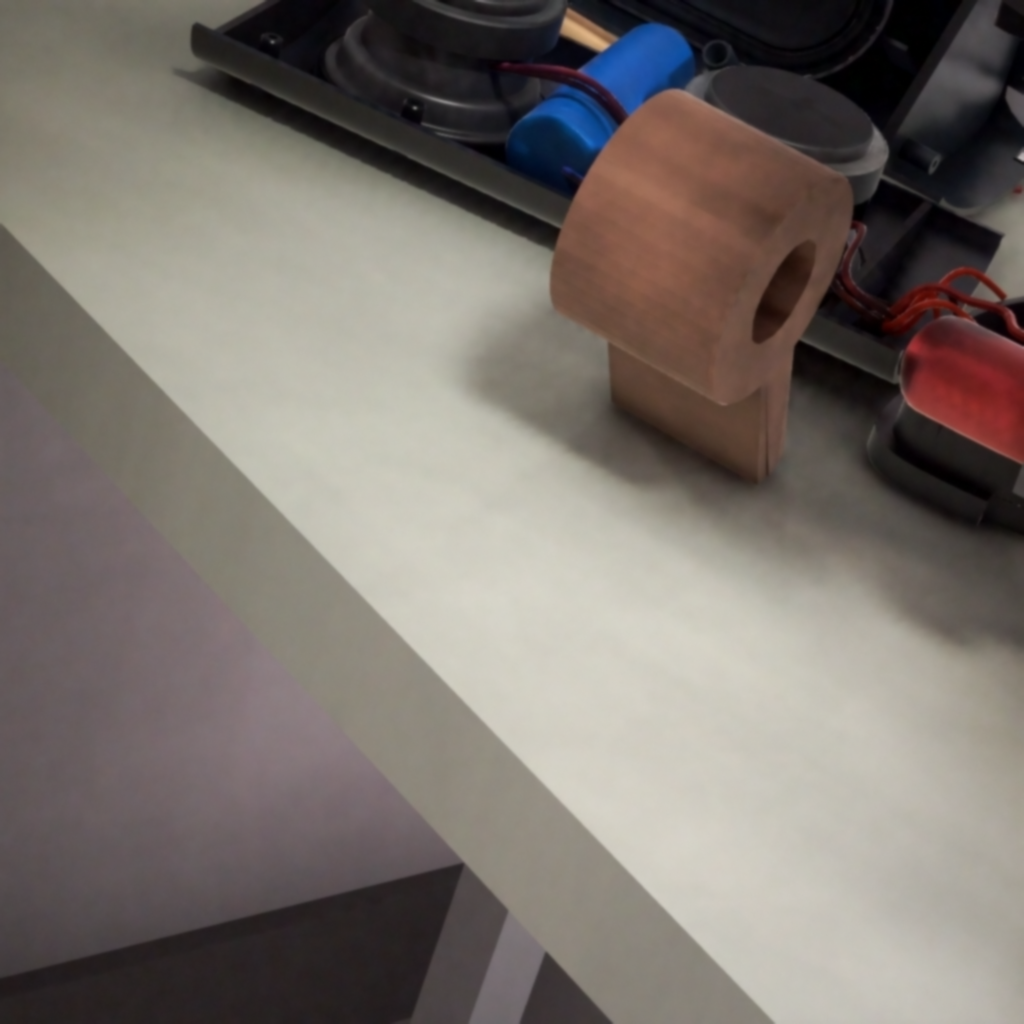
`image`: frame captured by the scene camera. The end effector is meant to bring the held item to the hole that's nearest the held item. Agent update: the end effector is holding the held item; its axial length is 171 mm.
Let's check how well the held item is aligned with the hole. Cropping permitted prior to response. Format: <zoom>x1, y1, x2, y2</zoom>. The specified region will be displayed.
<zoom>644, 130, 1024, 510</zoom>
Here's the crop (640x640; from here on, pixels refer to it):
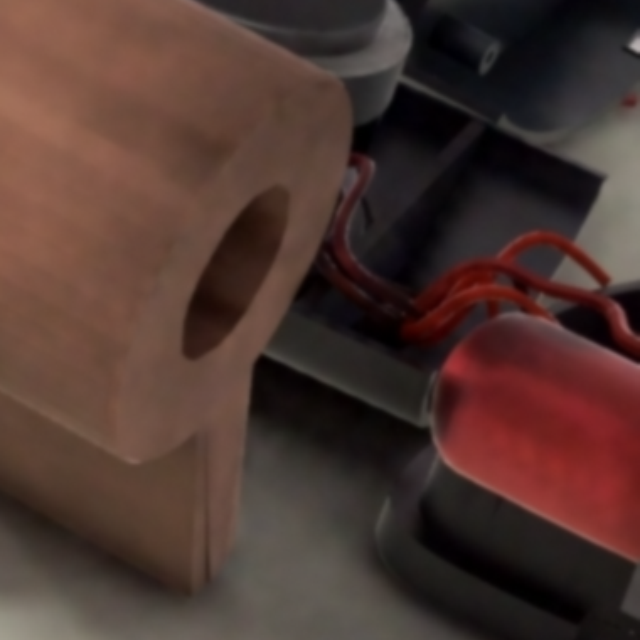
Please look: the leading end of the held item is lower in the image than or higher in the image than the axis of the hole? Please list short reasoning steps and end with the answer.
Leading end at (448, 367), hole at (236, 272)
Gap along the axis ≈ 25.3 mm
Pushed straight in, it lands at (241, 254)
Its miss has a component of 18.2 px toward the top of the picture
Scale that way ≈ 9.67 px/mm
Offset = 18.2 / 9.67 = 1.9 mm
Final answer: higher
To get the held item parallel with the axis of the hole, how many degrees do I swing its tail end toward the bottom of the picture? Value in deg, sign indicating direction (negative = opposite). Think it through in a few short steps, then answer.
Leading end at (448, 367)
20 mm back along its center line: (617, 457)
If it were straight, that would be at (616, 459)
The difference has a component of 2.2 px toward the top of the picture
At about 9.94 px/mm, that's 2.2 / 9.94 = 0.2 mm
Its tail end leans asin(0.2 / 20) = 1° that way, so its leading end points toward the bottom of the picture
Final answer: 1
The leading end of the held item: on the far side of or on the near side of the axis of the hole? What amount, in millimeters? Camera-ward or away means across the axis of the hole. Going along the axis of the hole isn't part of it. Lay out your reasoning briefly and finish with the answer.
Leading end at (448, 367), hole at (236, 272)
Gap along the axis ≈ 25.3 mm
Pushed straight in, it lands at (241, 254)
Its miss has a component of 3.8 px to the near side
Scale that way ≈ 2.93 px/mm
Offset = 3.8 / 2.93 = 1.3 mm
Final answer: 1.3 mm to the near side
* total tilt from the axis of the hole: 1 degree
